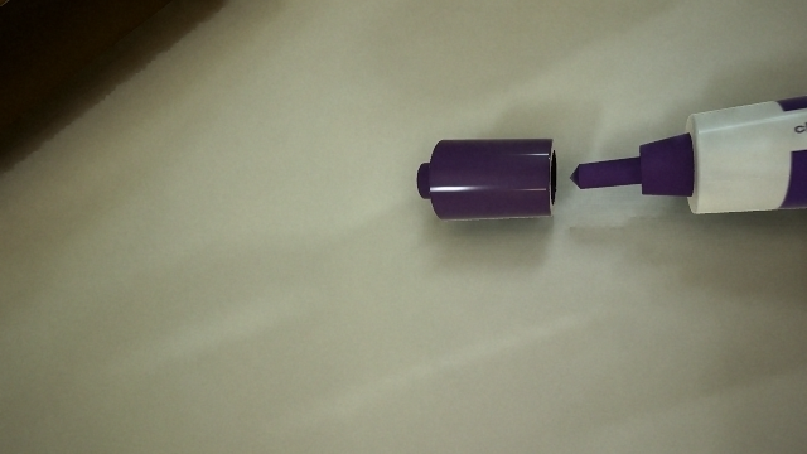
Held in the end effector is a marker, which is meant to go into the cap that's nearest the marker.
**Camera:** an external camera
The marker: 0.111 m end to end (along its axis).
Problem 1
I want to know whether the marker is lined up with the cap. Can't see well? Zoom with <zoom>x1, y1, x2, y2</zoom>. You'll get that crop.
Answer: <zoom>490, 40, 760, 310</zoom>
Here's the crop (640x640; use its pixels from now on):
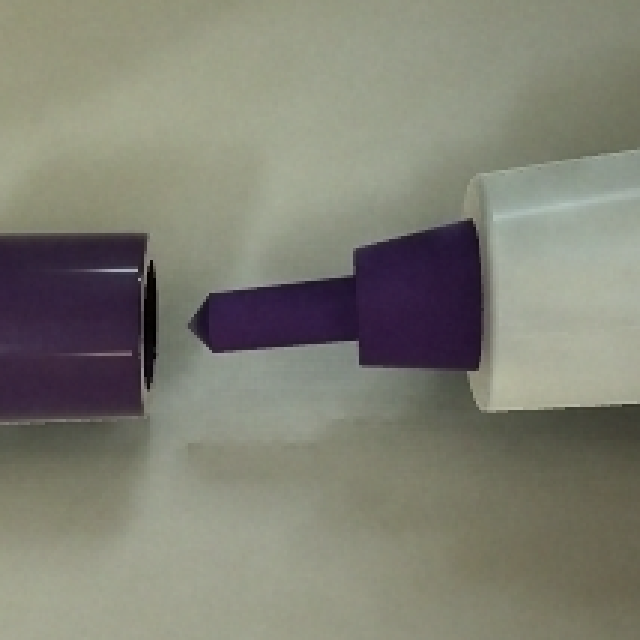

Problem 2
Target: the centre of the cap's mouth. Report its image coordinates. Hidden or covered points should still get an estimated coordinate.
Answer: (149, 325)

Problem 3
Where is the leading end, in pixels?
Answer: (186, 326)

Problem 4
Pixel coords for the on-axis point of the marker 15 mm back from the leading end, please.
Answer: (404, 302)

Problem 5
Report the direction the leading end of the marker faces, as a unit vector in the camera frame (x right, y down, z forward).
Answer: [-0.84, 0.04, 0.54]

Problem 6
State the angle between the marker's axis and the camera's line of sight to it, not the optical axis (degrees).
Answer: 82

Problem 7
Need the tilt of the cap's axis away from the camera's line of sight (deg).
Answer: 85

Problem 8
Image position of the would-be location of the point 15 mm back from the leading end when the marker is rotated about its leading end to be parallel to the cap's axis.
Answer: (402, 320)

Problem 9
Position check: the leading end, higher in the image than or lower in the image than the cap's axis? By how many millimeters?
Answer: 0.1 mm lower

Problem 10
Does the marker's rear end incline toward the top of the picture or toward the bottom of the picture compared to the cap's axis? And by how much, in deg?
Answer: 5 deg up

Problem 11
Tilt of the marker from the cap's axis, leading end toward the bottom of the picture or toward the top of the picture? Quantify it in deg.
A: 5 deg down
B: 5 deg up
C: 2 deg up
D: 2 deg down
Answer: A

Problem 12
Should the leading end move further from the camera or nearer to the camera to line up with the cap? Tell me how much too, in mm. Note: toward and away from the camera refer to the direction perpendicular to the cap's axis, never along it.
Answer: Unclear from this view: probably between 4.0 mm nearer and 7.0 mm further. I'd look again from closer, or from another side.
